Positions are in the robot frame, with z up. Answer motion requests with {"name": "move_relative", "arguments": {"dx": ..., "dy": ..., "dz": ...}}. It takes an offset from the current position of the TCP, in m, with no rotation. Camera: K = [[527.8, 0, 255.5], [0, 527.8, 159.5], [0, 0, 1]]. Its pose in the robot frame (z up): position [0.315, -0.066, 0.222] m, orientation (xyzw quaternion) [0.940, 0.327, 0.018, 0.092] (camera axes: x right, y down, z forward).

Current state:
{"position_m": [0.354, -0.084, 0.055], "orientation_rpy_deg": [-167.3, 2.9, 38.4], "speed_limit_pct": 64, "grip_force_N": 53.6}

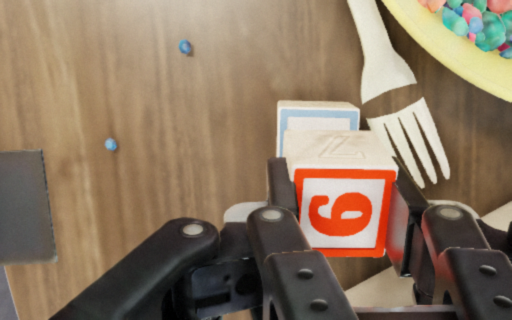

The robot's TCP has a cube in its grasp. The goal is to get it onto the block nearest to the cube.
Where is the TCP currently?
[0.354, -0.084, 0.055]

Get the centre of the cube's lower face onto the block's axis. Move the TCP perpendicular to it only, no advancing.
{"name": "move_relative", "arguments": {"dx": -0.004, "dy": 0.003, "dz": 0.000}}

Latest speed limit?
64%
